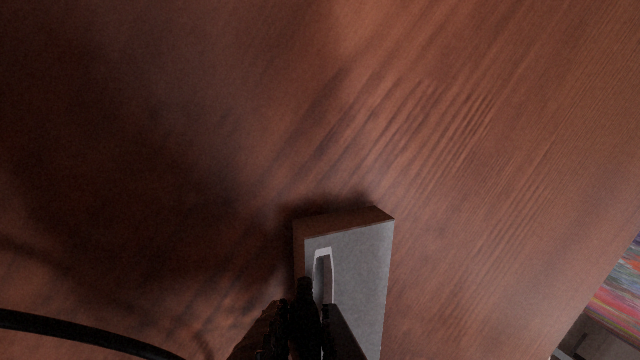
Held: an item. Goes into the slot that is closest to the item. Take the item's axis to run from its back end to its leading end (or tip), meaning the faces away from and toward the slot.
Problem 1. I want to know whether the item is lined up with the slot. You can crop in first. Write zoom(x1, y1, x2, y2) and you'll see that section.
zoom(180, 170, 370, 360)
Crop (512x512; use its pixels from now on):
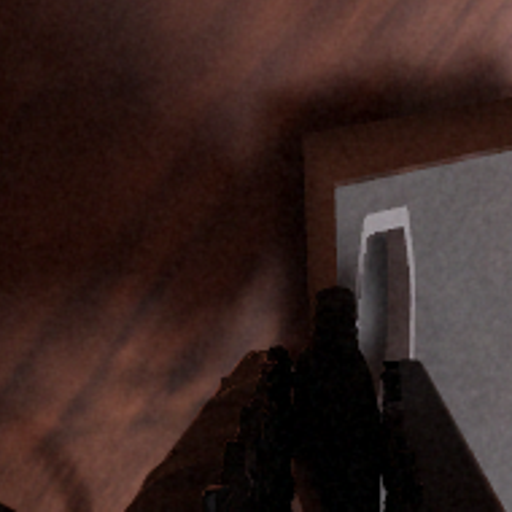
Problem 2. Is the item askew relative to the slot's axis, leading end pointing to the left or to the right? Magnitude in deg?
4° left
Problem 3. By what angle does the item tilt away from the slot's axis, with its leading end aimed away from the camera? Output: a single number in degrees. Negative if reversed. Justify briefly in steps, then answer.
Leading end at (317, 410)
10 mm back along its center line: (340, 461)
If it were straight, that would be at (340, 472)
The difference has a component of 8.5 px nearer to the camera
At about 5.11 px/mm, that's 8.5 / 5.11 = 1.7 mm
Its back end leans asin(1.7 / 10) = 10° that way, so its leading end points further from the camera
Answer: 10
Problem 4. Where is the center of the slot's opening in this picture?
(385, 350)
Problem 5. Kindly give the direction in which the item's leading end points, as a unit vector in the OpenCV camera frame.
[-0.38, -0.11, 0.92]
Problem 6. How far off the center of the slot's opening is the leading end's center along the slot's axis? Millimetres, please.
4.2 mm
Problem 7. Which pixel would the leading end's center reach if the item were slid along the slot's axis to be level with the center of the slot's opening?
(309, 387)
